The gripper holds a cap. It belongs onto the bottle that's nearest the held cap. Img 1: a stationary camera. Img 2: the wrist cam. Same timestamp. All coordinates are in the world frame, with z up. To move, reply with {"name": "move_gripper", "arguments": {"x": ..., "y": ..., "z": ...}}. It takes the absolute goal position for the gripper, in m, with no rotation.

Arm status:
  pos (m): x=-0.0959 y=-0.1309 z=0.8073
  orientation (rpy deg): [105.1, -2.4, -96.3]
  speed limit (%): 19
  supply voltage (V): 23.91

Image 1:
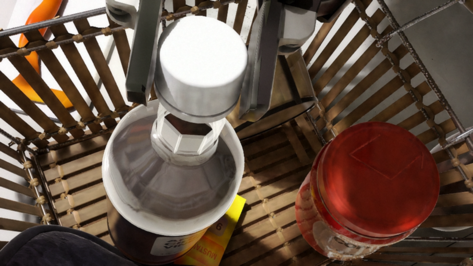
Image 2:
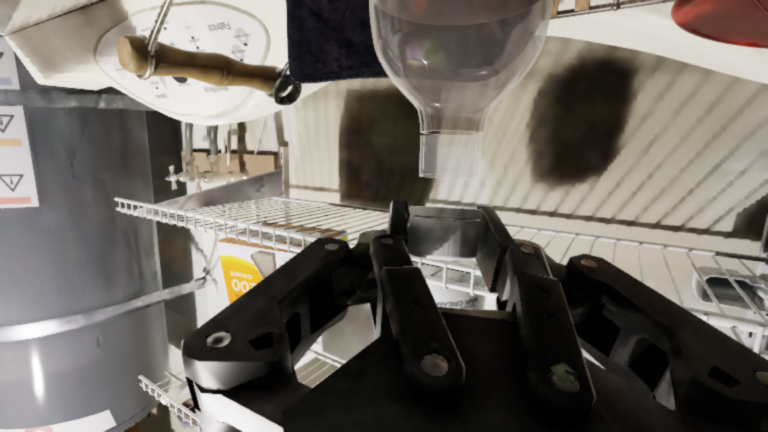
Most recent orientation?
[105.1, -2.4, -96.3]
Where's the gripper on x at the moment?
-0.0959
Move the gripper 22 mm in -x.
{"name": "move_gripper", "arguments": {"x": -0.1179, "y": -0.1309, "z": 0.8073}}
